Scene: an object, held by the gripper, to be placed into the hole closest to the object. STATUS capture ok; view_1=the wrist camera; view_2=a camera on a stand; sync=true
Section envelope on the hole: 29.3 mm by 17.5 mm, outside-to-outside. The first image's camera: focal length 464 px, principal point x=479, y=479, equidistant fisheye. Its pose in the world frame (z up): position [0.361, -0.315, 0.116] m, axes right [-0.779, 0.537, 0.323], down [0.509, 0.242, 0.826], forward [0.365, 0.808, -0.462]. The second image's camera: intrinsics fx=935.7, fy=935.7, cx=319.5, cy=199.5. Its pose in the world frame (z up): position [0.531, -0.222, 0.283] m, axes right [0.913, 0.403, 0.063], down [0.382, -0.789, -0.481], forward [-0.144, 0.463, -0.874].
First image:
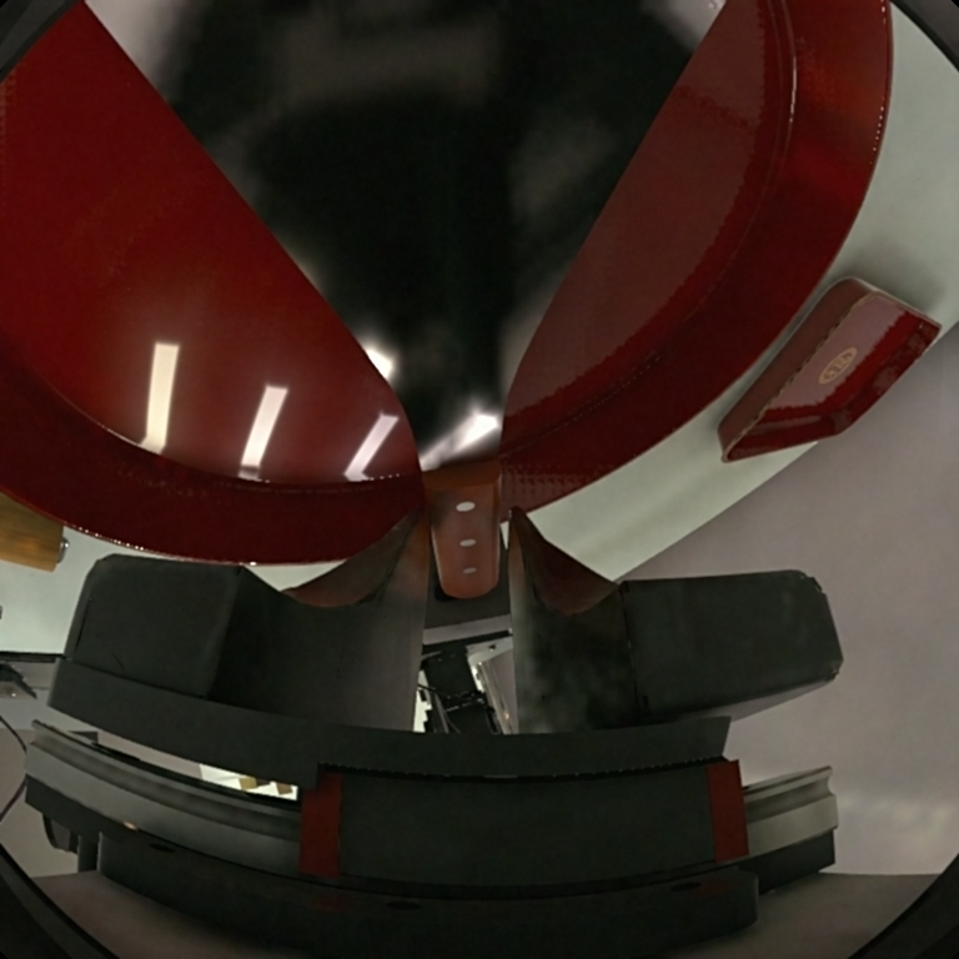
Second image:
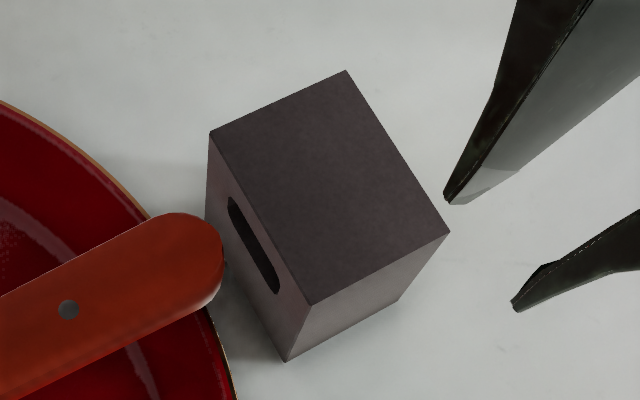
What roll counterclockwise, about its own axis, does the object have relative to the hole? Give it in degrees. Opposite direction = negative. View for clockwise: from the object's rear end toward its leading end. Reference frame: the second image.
-2
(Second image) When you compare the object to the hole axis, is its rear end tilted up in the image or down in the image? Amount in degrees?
Down, 1°
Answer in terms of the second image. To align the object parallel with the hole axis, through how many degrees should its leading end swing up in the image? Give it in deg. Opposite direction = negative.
-1
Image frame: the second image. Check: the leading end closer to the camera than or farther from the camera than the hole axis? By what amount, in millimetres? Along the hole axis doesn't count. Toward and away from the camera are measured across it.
Closer, 3 mm
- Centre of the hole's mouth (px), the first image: x=459, y=582
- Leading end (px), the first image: x=469, y=583
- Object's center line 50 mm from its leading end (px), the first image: x=466, y=546
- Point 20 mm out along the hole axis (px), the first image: x=458, y=570
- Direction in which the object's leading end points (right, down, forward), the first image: [0.00, 0.49, 0.87]
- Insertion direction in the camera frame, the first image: [-0.01, 0.49, 0.87]
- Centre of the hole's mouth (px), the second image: x=252, y=245
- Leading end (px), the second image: x=217, y=242
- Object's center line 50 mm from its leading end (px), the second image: x=45, y=329
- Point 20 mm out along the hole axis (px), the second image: x=188, y=278
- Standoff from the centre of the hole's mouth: 9 mm
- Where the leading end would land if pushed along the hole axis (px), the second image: x=246, y=228
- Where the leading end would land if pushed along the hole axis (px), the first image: x=469, y=588
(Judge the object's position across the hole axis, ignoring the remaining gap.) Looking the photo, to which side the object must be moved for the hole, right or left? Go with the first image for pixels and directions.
Left
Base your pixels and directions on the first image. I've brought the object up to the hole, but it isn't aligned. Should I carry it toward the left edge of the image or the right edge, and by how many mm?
The left edge, 5 mm
